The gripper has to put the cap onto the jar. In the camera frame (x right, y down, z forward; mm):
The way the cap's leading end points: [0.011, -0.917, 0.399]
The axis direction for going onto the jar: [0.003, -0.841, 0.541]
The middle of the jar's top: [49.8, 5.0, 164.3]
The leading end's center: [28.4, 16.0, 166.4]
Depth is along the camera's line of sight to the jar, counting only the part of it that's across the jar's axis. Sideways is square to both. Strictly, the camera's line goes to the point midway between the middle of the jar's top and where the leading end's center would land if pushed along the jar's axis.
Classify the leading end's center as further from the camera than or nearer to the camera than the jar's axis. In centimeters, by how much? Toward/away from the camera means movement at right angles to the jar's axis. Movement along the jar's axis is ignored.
Further, 0.19 cm
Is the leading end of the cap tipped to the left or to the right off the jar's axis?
Right
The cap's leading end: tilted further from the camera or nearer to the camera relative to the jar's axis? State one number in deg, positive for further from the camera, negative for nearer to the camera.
-9
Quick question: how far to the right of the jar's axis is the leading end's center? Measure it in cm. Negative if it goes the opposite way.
-2.26
